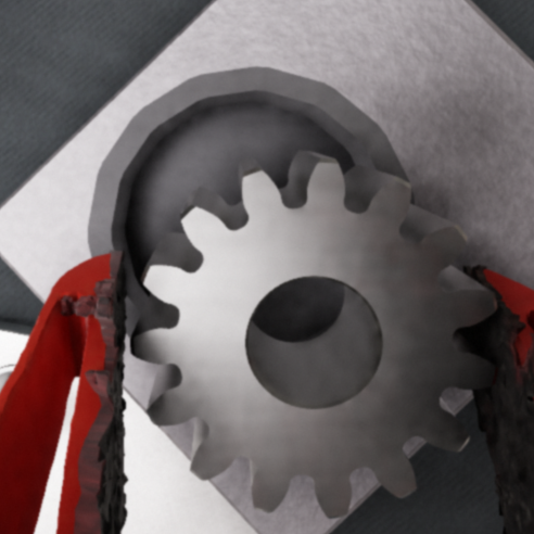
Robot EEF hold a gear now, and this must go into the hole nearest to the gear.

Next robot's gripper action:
Tilt the gear's tail end 6° up in the image, pivoting on its leading end. Move the gear 6.2 mm left and 9.0 mm up in the image. Then guide it straight in.
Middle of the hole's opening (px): (250, 230)
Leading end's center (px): (293, 292)
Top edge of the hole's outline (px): (250, 90)
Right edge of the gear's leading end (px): (438, 293)
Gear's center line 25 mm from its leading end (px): (313, 341)
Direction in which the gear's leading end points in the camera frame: [0.05, -0.07, 1.00]
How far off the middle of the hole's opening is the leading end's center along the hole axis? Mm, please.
Unclear from nearly end-on: probably 0 to 13 mm. A look from the side would settle it.
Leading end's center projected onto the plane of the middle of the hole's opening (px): (290, 287)
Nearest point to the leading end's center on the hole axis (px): (251, 232)
